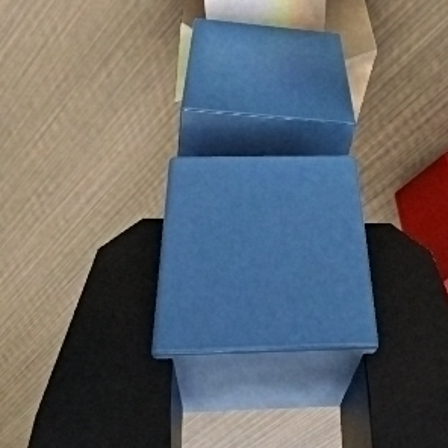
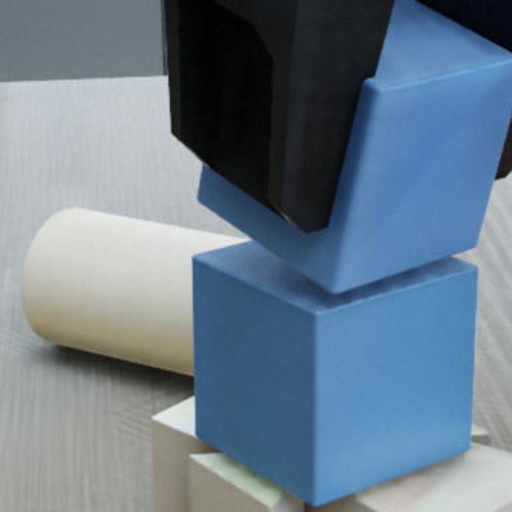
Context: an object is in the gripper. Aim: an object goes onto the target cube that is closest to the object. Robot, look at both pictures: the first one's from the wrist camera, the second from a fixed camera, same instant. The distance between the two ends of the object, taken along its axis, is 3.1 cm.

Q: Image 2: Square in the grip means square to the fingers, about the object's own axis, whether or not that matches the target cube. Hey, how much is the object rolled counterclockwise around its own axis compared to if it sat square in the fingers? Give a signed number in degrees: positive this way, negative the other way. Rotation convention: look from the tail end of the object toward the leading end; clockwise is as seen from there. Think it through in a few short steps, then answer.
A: Across its leading end, its midline runs from (269, 180) to (409, 272)
Square in the fingers, that would run from (270, 180) to (407, 272)
So it's rolled about 1° counterclockwise
Answer: 1

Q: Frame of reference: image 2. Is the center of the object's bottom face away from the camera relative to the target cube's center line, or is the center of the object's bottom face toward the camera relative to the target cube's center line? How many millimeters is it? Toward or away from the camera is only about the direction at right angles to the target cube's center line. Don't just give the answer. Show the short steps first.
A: Image 2: leading end at (336, 224), target cube at (333, 258)
Image 1: leading end at (262, 200), target cube at (260, 179)
Let g be the gap along the axis, d the offset away from image 2's camera, and s the offset to the right in image 2
s ≈ 0.5 mm
In image 2 it looks 4.9 mm out along the axis: 0.94 g + 0.33 d = 4.9
In image 1 it looks 3.7 mm out along the axis: 0.69 g - 0.5 d + 0.52 s = 3.7
Solving: g = 5.1 mm, d = 0.2 mm
Answer: away, 0.2 mm

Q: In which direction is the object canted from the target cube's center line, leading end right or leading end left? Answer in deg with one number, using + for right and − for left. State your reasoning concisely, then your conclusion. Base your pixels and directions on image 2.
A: Leading end at (336, 224)
20 mm back along its center line: (364, 100)
If it were straight, that would be at (336, 89)
The difference has a component of 27.4 px right
At about 7.15 px/mm, that's 27.4 / 7.15 = 3.8 mm
Its tail end leans asin(3.8 / 20) = 11° that way, so its leading end points left
Answer: -11

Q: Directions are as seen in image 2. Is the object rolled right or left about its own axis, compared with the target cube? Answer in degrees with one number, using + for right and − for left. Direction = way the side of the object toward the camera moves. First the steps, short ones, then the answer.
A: Across its leading end, its midline runs from (269, 180) to (409, 272)
Matched to the target cube, that would run from (277, 178) to (401, 274)
So it's rolled about 6° right
Answer: 6

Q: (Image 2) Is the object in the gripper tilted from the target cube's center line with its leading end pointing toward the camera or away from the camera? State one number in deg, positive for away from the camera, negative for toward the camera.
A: 10

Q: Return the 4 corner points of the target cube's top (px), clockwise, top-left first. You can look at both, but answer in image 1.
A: (179, 106), (358, 123), (327, 240), (171, 229)

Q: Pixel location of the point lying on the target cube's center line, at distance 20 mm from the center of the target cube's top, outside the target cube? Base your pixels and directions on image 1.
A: (259, 267)

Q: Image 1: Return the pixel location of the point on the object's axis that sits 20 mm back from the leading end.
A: (263, 311)

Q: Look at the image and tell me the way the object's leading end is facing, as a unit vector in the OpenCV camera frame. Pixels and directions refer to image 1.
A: [-0.05, -0.77, 0.64]

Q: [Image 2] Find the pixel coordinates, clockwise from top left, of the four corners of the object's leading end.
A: (192, 200), (340, 162), (479, 248), (333, 297)

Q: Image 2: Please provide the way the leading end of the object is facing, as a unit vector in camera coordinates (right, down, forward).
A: [-0.18, 0.85, 0.50]

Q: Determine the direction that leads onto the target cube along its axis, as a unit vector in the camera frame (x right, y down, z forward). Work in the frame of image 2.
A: [0.01, 0.94, 0.35]

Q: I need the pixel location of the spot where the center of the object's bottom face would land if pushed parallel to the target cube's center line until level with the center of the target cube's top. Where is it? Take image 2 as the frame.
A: (336, 258)

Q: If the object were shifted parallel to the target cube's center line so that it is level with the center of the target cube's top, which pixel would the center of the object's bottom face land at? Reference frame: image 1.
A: (262, 180)

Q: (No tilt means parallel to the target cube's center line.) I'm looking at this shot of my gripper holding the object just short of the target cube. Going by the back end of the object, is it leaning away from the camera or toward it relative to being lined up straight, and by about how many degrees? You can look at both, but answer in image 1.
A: Away from the camera, 15°

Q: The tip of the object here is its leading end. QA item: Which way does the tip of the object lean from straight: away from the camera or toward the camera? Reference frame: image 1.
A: The tip leans 15° toward the camera.
